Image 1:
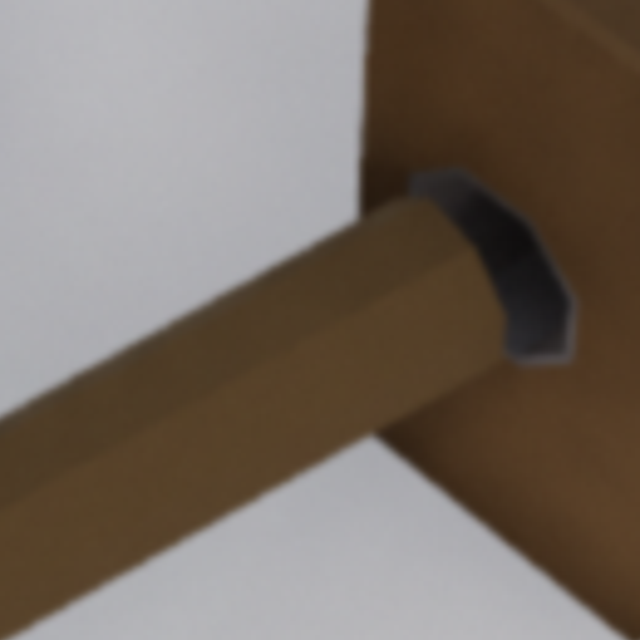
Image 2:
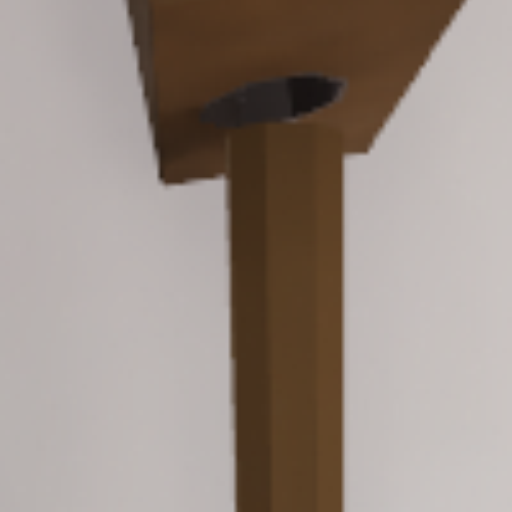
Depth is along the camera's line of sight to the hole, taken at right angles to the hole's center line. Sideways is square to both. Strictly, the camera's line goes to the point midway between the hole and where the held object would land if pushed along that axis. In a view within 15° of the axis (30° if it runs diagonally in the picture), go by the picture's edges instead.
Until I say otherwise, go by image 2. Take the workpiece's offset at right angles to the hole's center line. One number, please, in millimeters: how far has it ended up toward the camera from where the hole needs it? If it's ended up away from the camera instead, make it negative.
+1.6 mm
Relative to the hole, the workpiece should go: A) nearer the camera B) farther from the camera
B
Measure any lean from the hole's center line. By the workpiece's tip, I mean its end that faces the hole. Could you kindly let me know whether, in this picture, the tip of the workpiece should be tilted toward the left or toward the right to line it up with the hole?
The tip should be tilted toward the left.
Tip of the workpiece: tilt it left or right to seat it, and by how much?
Left by 9.3°
